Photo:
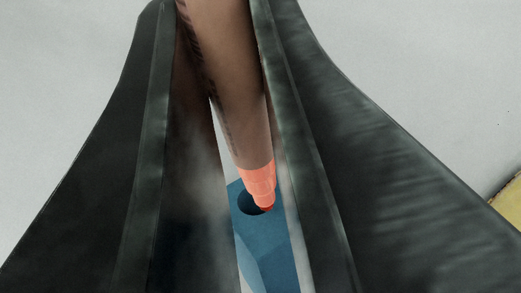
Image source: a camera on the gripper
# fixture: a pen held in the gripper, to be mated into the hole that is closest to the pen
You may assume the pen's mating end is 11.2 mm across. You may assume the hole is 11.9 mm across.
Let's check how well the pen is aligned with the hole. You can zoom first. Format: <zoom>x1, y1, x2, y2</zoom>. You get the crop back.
<zoom>160, 90, 330, 260</zoom>
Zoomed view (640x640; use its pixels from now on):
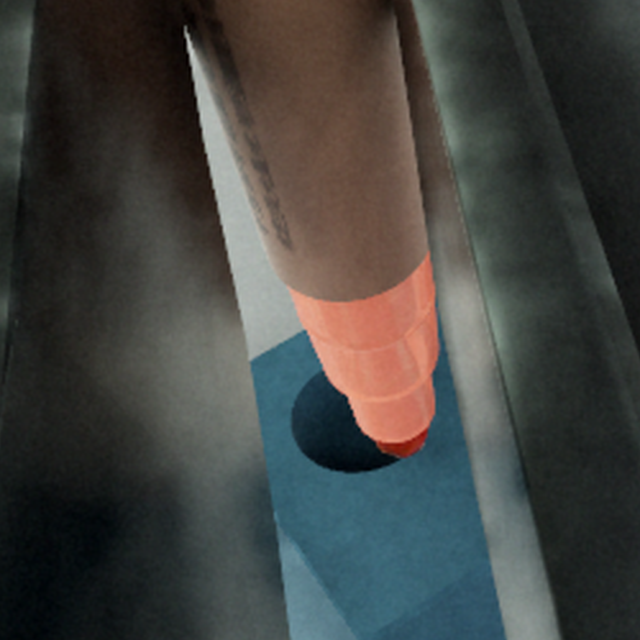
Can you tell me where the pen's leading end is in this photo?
[407, 447]
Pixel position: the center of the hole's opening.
[361, 412]
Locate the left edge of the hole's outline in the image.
[291, 430]
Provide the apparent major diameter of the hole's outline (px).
145
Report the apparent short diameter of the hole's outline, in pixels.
114
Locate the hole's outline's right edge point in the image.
[431, 393]
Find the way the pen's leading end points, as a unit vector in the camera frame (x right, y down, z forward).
[0.15, 0.63, 0.76]
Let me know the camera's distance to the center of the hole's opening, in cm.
12.2 cm
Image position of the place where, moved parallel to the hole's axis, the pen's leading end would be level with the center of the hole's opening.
[413, 470]
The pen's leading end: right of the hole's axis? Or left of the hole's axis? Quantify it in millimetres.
3 mm right
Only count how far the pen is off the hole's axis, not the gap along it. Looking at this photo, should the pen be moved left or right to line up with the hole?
It should be moved left.
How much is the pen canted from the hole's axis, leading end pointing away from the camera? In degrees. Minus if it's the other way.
+5
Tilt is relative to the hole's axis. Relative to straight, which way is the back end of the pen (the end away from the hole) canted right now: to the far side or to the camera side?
Camera side
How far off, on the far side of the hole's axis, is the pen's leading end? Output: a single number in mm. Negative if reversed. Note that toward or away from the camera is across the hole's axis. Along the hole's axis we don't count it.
-7
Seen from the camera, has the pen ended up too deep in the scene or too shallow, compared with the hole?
Too shallow
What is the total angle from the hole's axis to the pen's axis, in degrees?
5
